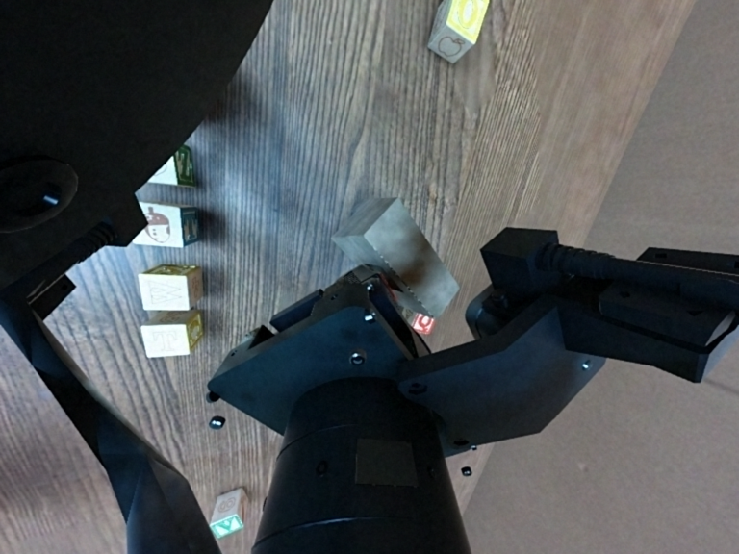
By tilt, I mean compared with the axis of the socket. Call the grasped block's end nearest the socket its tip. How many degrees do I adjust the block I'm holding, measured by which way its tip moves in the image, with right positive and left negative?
-7.5°
